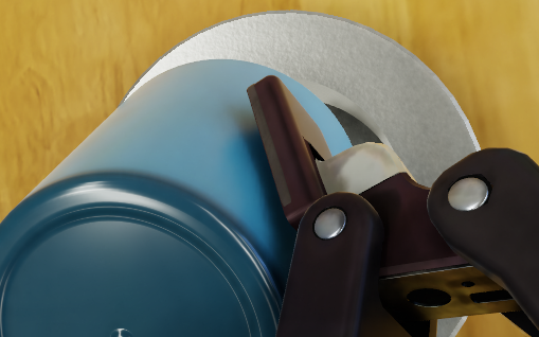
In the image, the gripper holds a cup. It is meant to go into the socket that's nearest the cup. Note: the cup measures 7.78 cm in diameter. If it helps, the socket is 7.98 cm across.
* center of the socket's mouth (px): (269, 204)
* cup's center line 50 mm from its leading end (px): (176, 262)
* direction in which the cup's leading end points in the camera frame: [0.22, -0.18, 0.96]

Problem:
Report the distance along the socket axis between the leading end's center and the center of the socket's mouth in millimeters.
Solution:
Unclear from nearly end-on: probably 11 to 32 mm. A look from the side would settle it.

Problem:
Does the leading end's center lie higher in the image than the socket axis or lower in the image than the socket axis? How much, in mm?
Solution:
higher, 1.9 mm

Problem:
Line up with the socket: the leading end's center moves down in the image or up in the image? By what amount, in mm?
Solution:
down, 1.9 mm
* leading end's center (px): (223, 195)
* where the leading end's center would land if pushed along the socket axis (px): (236, 198)

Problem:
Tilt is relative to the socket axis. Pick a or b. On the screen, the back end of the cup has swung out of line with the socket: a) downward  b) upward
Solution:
a

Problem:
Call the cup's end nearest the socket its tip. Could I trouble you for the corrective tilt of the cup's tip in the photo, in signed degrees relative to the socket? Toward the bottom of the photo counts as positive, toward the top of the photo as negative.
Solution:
+21°

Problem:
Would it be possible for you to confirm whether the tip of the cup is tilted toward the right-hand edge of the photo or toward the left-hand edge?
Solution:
It is tilted toward the left-hand edge.

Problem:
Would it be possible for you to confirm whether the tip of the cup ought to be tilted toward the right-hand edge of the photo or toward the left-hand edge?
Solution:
It ought to be tilted toward the right-hand edge.
